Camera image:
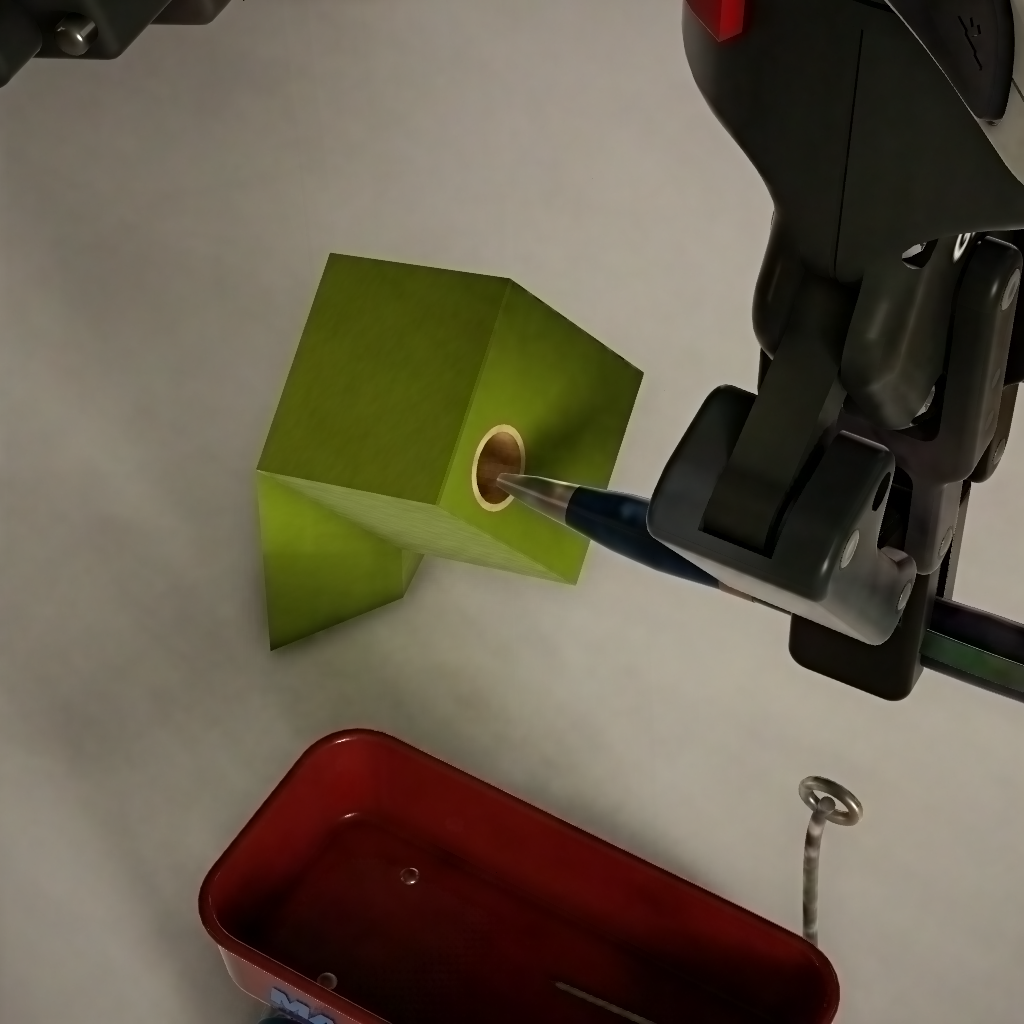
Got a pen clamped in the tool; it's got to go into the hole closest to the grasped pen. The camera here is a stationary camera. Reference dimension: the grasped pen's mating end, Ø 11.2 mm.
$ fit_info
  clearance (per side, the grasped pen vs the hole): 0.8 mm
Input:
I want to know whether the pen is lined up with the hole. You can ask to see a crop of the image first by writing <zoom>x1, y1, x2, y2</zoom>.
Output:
<zoom>400, 280, 680, 560</zoom>
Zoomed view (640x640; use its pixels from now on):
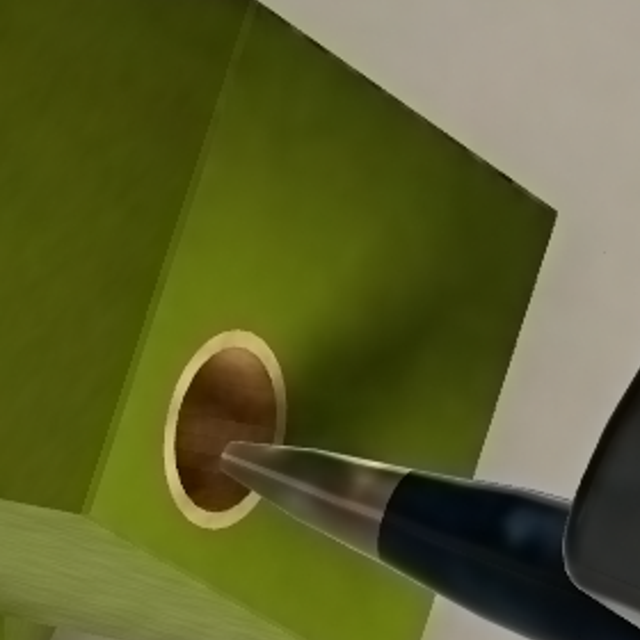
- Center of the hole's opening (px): (225, 429)
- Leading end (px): (227, 456)
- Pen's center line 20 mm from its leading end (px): (460, 538)
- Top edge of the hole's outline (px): (241, 347)
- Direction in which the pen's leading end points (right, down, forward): [-0.87, -0.31, 0.38]
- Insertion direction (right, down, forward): [-0.80, -0.16, 0.59]
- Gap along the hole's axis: 2 mm
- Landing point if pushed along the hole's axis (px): (208, 452)
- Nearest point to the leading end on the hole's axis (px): (245, 433)
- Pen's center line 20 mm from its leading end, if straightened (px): (441, 496)
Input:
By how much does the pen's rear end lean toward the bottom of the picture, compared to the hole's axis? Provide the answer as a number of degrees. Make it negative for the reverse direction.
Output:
+8
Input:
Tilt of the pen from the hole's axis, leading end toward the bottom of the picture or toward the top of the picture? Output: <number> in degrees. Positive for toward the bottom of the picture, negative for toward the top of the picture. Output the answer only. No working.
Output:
-8
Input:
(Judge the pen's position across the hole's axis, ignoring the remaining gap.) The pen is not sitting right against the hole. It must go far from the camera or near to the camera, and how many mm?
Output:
Far from the camera, by 2 mm.
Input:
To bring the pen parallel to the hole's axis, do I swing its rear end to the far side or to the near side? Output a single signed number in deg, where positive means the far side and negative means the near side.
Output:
-13
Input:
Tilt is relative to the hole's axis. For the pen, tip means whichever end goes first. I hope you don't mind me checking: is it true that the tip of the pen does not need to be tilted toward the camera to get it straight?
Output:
Yes
